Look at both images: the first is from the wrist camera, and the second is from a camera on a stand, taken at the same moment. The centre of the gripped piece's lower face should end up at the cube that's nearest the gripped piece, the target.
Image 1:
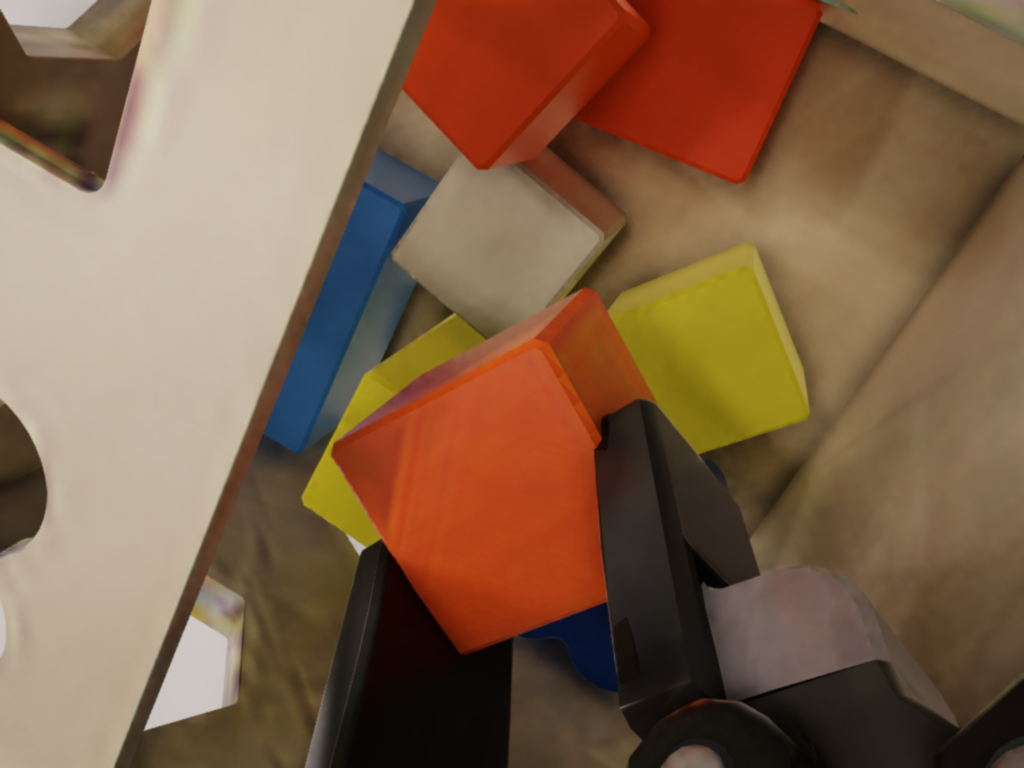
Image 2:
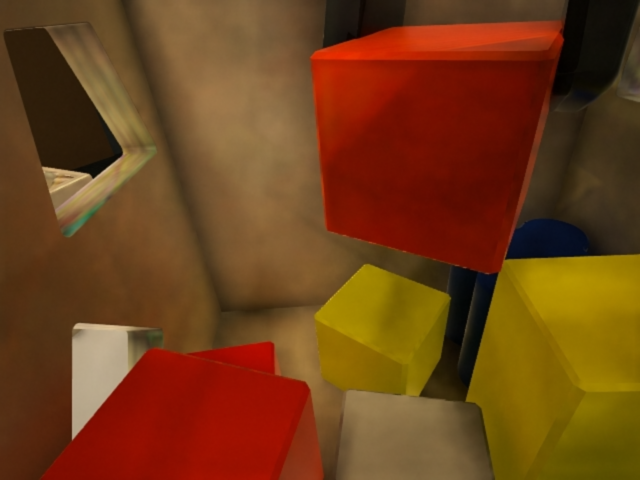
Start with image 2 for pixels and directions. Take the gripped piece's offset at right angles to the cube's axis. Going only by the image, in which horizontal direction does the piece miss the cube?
Rightward
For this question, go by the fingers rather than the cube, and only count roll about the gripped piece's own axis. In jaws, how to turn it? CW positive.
-4°
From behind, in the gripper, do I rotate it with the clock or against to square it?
against
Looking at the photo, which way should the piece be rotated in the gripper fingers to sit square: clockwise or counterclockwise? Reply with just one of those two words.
counterclockwise
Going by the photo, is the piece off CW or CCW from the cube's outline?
It's off 6° CCW.
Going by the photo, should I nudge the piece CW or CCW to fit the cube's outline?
Nudge it 6° CW.
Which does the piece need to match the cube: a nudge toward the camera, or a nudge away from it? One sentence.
It needs a nudge away from the camera.
